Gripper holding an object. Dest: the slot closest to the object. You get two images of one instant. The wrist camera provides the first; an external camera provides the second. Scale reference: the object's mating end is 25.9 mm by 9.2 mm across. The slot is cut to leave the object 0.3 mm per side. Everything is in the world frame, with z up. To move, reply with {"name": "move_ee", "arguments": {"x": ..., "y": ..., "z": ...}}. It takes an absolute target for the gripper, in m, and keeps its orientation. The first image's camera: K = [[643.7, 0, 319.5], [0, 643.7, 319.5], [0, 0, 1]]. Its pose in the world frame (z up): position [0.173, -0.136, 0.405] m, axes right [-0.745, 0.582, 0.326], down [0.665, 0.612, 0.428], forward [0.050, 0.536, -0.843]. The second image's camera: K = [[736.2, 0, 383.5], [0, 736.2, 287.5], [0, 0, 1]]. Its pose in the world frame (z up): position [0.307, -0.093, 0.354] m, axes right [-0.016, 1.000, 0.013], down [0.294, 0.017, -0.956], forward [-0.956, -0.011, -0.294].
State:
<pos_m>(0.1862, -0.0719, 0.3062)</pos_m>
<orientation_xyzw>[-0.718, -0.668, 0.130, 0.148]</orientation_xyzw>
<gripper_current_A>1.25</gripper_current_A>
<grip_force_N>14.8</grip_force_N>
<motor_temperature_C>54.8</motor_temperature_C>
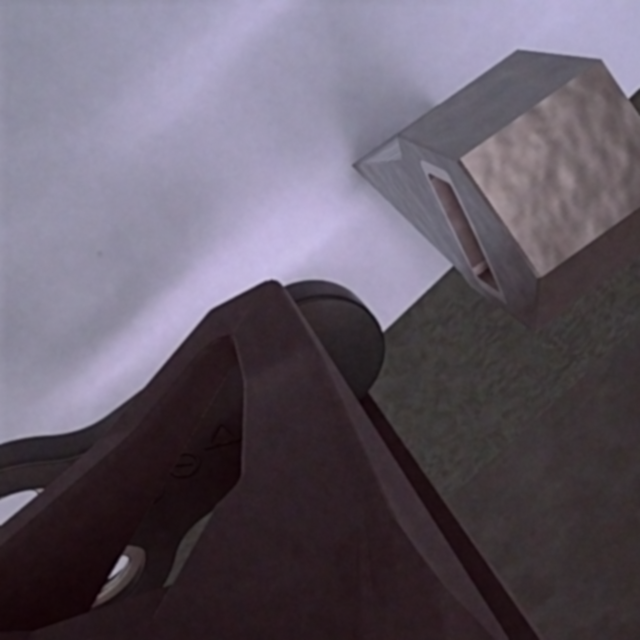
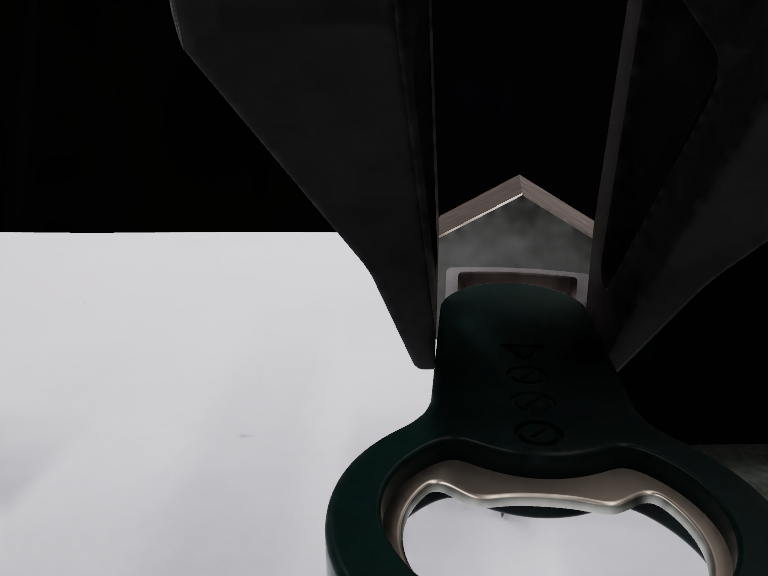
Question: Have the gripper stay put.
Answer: {"name": "move_ee", "arguments": {"x": 0.1862, "y": -0.0719, "z": 0.3062}}
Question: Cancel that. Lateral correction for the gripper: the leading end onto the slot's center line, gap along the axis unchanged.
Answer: {"name": "move_ee", "arguments": {"x": 0.1865, "y": -0.0697, "z": 0.3010}}
